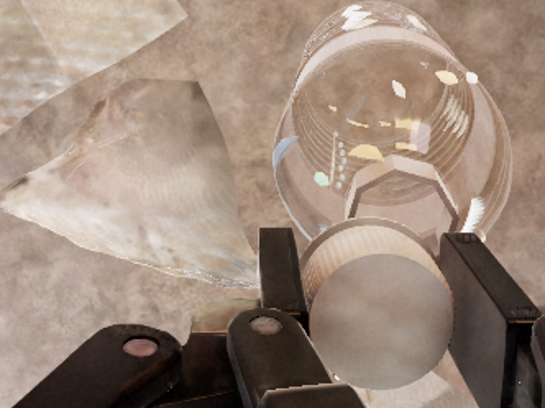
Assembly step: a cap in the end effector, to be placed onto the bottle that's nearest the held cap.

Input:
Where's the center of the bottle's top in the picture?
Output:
(401, 223)
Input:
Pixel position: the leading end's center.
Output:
(366, 288)
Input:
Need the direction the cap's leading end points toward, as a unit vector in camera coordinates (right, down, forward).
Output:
[0.00, -0.12, 0.99]
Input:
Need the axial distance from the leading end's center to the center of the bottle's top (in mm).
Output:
14 mm
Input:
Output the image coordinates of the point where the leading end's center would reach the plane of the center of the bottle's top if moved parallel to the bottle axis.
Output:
(365, 260)
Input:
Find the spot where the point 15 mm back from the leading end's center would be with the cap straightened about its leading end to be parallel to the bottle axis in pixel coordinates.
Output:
(368, 324)
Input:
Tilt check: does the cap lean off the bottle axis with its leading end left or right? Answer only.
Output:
left
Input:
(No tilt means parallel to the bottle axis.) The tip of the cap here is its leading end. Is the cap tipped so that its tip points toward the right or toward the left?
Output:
Its tip points toward the left.
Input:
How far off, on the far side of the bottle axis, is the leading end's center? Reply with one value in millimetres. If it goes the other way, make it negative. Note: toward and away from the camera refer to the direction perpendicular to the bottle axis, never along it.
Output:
8
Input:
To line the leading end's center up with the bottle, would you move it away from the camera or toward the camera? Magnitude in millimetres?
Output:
toward, 8 mm
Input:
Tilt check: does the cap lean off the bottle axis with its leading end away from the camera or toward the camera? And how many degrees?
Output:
away, 1°
